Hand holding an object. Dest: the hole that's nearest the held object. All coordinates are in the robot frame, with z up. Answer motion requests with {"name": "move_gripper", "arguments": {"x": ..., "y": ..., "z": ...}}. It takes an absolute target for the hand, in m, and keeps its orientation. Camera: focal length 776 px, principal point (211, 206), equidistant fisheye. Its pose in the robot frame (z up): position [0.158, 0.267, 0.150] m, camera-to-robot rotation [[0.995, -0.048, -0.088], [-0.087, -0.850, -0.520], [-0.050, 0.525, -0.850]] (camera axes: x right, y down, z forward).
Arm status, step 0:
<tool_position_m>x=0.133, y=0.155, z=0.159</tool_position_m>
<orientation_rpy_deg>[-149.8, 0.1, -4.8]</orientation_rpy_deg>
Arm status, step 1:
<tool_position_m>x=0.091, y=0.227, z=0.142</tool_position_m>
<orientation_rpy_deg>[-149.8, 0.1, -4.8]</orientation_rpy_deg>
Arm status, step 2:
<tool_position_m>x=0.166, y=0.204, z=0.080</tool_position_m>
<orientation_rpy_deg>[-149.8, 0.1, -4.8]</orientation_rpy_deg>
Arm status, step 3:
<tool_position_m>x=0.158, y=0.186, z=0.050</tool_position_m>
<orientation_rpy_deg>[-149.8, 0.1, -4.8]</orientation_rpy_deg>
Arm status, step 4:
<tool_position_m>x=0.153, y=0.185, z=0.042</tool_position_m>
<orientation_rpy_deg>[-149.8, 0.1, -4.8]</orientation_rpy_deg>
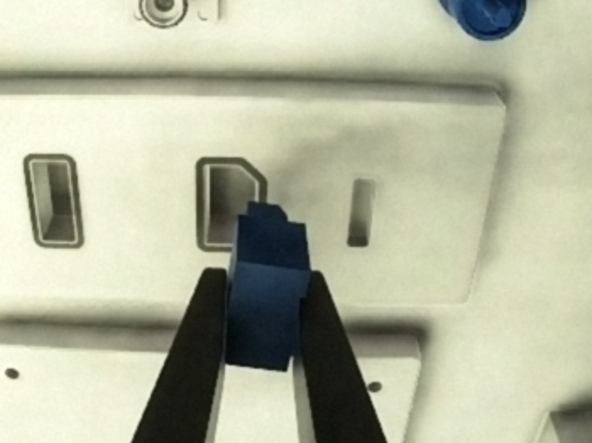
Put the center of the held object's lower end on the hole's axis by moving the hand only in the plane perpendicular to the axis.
{"name": "move_gripper", "arguments": {"x": 0.147, "y": 0.187, "z": 0.042}}

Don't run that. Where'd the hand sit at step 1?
x=0.091, y=0.227, z=0.142
